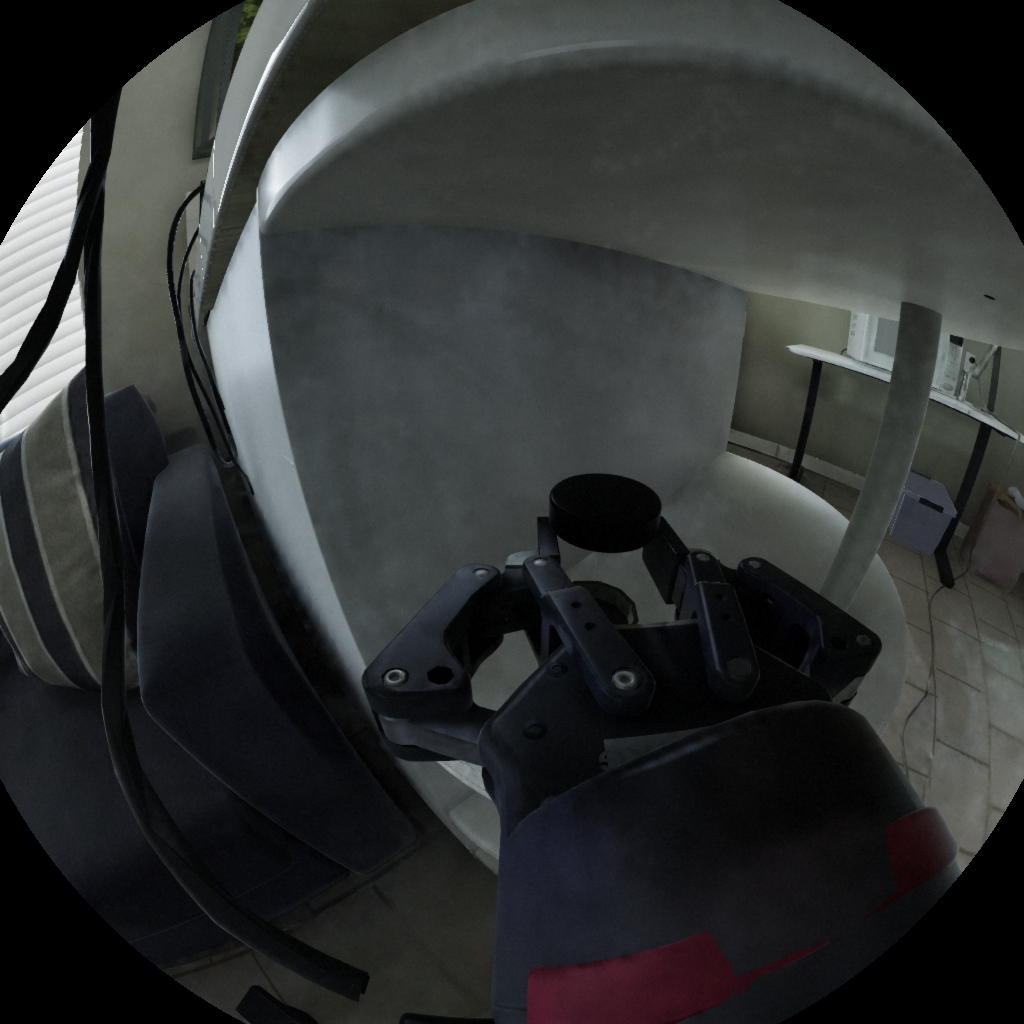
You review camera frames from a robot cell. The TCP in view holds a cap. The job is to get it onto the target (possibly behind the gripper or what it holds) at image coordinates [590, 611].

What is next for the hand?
Move the cap 0.8 mm left and 24.9 mm closer to the camera. Then guide it straight on.
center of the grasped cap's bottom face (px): [603, 521]
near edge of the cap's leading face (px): [600, 553]
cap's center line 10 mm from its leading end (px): [605, 499]
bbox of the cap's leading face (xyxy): [548, 496, 657, 553]
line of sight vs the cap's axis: 60°
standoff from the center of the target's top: 27.3 mm
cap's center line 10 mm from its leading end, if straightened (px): [605, 500]
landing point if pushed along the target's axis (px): [597, 573]
